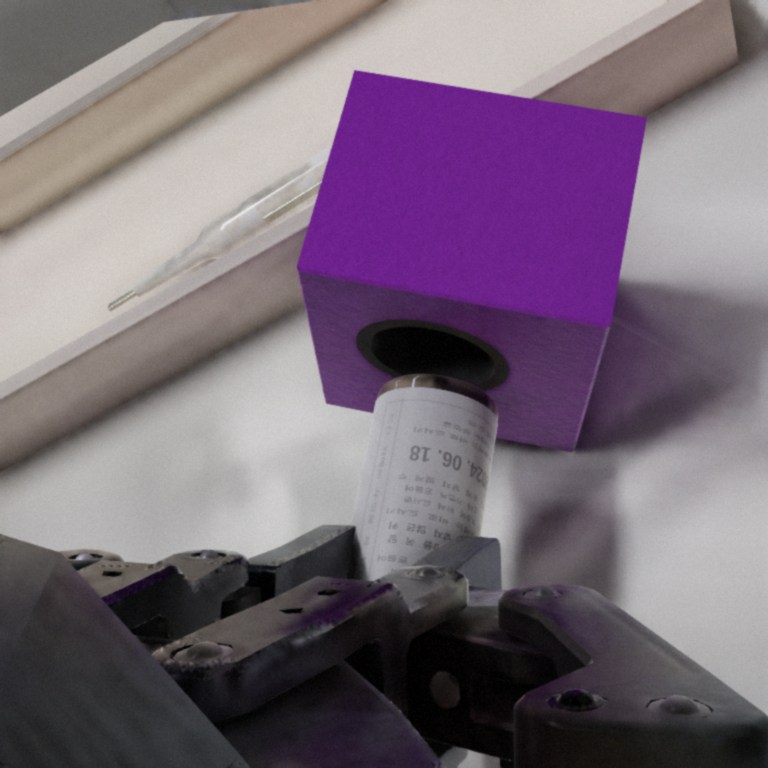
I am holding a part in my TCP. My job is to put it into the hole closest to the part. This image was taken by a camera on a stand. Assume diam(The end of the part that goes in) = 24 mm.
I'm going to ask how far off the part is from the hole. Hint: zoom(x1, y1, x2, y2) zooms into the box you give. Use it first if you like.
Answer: zoom(290, 280, 620, 610)
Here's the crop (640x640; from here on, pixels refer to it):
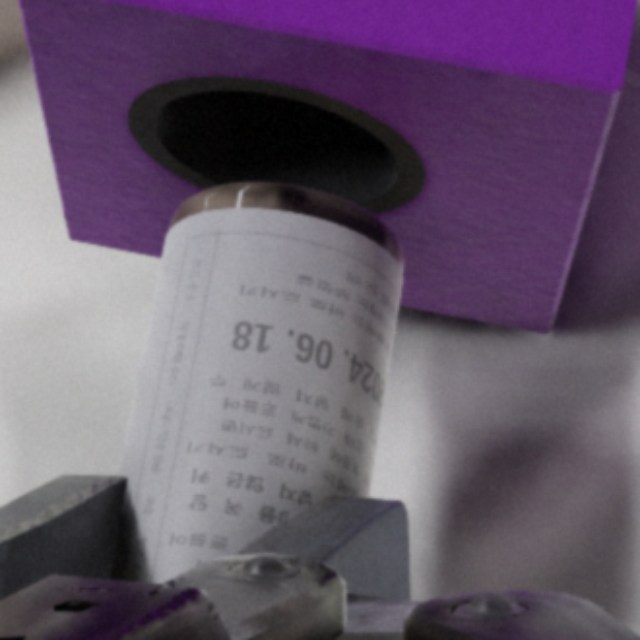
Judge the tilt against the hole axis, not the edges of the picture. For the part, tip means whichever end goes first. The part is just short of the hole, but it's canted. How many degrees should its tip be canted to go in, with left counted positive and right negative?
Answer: -3°
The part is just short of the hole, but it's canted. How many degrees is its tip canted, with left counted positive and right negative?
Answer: +3°
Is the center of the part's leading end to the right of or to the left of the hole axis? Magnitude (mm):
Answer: 3.2 mm right
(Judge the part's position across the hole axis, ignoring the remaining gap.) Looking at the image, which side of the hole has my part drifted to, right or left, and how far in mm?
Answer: Right, 3.2 mm
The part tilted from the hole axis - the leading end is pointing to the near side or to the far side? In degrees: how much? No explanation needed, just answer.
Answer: 2 deg to the far side
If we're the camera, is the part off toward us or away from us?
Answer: away from us
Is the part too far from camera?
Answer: Yes
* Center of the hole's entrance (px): (275, 150)
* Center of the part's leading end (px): (289, 229)
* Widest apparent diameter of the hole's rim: 249 px
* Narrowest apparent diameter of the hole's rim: 103 px
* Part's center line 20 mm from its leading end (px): (256, 413)
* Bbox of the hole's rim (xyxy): [154, 90, 397, 205]
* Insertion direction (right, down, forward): [0.22, -0.89, 0.39]
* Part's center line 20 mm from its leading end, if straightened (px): (246, 414)
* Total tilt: 4 deg
